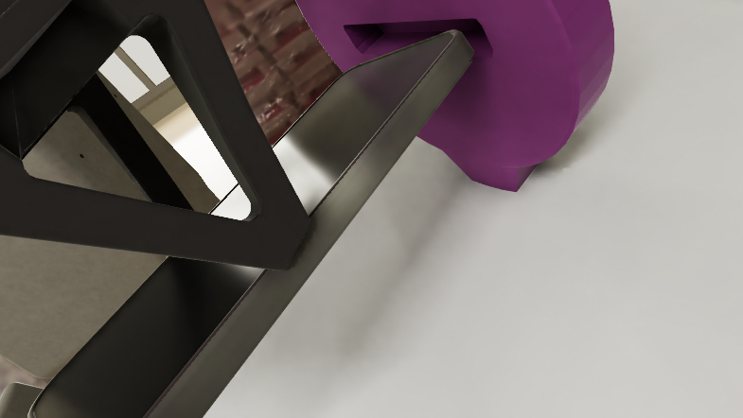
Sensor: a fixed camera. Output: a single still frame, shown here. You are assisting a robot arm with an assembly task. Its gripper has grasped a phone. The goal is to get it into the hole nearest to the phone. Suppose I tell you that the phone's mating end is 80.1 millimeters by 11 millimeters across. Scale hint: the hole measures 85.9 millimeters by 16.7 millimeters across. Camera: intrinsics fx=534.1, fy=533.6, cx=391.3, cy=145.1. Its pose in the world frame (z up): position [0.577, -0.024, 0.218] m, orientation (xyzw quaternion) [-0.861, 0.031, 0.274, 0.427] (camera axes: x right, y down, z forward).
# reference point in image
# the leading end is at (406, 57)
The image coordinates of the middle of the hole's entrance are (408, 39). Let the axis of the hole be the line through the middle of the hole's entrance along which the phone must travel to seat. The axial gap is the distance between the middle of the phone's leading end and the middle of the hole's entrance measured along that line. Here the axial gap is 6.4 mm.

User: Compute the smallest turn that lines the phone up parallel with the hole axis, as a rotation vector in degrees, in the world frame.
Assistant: [1, -1, -10]
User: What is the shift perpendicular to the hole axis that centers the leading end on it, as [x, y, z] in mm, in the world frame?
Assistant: [-1.1, 0.8, 4.6]
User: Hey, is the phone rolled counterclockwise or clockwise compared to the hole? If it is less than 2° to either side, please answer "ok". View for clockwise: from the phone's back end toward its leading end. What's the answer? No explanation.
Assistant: Counterclockwise
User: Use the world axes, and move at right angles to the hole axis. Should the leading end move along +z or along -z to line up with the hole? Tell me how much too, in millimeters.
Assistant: 4.6 mm +z
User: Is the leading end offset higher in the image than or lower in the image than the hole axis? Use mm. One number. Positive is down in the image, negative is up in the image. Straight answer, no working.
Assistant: +4.8
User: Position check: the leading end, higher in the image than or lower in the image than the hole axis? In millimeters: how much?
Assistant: 4.8 mm lower
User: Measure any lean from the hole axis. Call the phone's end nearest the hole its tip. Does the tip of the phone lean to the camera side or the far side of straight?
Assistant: It leans to the far side, by 9°.
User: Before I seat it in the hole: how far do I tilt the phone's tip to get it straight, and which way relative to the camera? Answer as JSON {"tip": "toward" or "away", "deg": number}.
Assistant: {"tip": "toward", "deg": 9}
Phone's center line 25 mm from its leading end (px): (372, 96)
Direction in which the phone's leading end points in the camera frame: [0.53, -0.68, 0.50]
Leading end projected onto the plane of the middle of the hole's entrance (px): (416, 48)
